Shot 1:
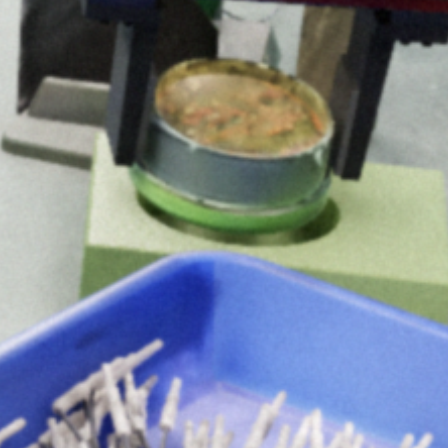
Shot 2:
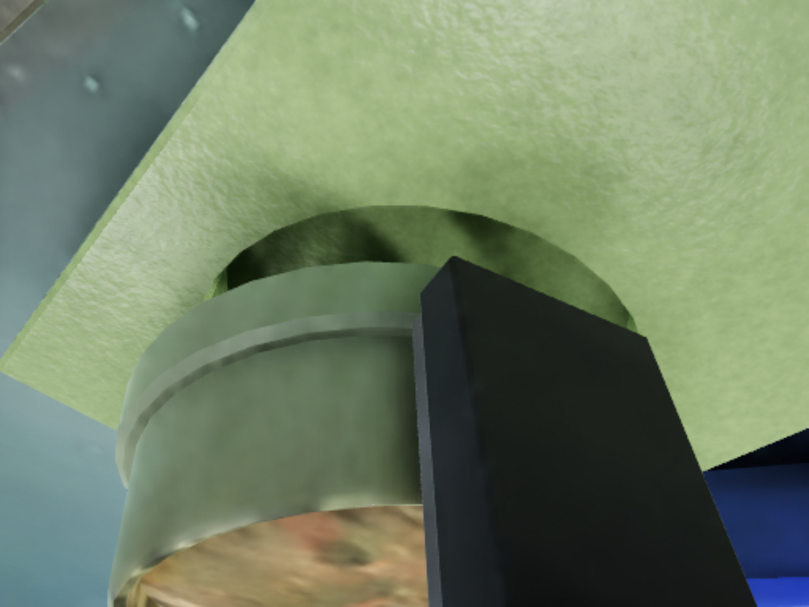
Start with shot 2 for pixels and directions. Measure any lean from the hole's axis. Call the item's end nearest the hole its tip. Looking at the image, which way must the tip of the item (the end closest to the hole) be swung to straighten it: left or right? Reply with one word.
right
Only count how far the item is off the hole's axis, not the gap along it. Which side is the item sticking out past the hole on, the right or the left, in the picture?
left
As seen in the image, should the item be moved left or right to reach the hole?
Right
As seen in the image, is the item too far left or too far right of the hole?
Too far left
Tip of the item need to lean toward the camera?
No
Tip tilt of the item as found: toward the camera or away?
As found, the tip is tilted 3° toward the camera.
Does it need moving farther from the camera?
No.
